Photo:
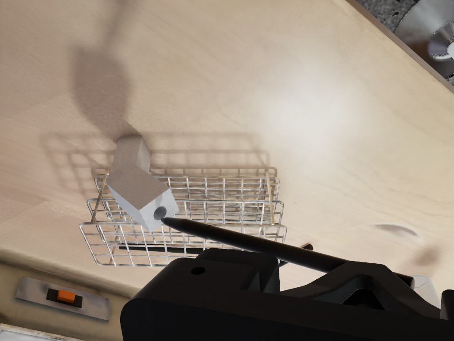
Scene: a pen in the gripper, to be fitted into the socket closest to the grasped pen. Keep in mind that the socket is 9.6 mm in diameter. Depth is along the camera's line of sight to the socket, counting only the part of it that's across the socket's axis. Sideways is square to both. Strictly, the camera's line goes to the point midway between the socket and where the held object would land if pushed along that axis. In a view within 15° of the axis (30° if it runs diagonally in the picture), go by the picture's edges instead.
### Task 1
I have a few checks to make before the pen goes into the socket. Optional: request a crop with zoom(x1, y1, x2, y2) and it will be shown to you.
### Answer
zoom(120, 180, 220, 280)
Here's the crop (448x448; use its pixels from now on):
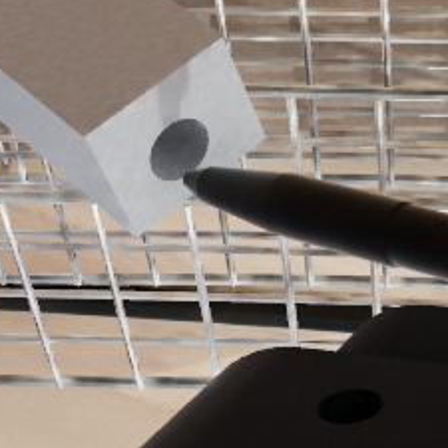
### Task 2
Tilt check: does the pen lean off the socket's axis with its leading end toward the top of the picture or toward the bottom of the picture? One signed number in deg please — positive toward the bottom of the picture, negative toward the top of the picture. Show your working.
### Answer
Leading end at [187, 178]
30 mm back along its center line: [340, 220]
If it were straight, that would be at [315, 279]
The difference has a component of 62.1 px toward the top of the picture
At about 8.05 px/mm, that's 62.1 / 8.05 = 7.7 mm
Its tail end leans asin(7.7 / 30) = 15° that way, so its leading end points toward the bottom of the picture
So: 15
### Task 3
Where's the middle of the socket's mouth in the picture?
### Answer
[179, 149]
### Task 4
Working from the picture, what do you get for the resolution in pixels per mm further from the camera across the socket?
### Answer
5.3
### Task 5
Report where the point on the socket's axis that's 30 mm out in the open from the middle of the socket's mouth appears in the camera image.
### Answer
[305, 247]
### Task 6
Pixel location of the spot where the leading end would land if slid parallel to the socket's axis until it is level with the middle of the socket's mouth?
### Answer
[171, 165]
